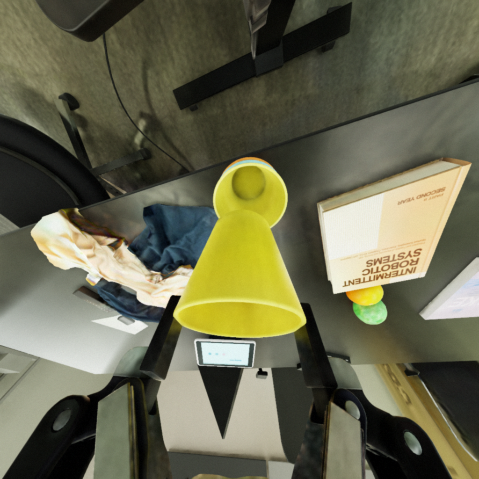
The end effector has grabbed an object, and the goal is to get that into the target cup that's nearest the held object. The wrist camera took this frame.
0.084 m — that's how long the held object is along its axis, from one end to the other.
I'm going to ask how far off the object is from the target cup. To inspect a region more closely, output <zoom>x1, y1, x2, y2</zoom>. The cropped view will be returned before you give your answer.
<zoom>130, 110, 400, 380</zoom>
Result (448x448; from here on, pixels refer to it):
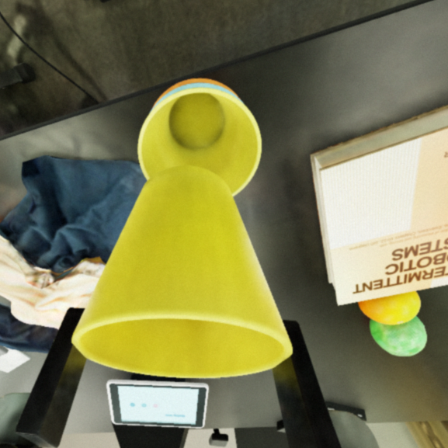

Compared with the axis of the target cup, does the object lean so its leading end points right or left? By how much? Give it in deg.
Right, 1°

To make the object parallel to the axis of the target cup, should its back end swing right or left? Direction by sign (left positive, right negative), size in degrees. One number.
-1

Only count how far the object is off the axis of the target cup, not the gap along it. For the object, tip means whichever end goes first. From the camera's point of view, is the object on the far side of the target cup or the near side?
The far side

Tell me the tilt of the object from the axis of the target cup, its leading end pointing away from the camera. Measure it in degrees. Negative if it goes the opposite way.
-10

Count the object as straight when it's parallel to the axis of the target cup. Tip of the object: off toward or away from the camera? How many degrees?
Toward, 10°

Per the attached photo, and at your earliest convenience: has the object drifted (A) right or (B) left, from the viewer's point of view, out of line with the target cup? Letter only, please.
B

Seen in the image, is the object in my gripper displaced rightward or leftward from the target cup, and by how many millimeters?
Leftward, 8 mm
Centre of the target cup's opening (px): (198, 156)
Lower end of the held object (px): (185, 202)
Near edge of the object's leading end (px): (184, 163)
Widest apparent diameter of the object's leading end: 91 px
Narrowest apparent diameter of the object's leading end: 67 px
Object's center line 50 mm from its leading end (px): (183, 274)
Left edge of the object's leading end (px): (141, 202)
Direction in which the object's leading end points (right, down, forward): [0.04, -0.72, 0.69]
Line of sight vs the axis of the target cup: 23°
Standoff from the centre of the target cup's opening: 23 mm
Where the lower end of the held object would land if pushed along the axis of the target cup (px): (186, 184)
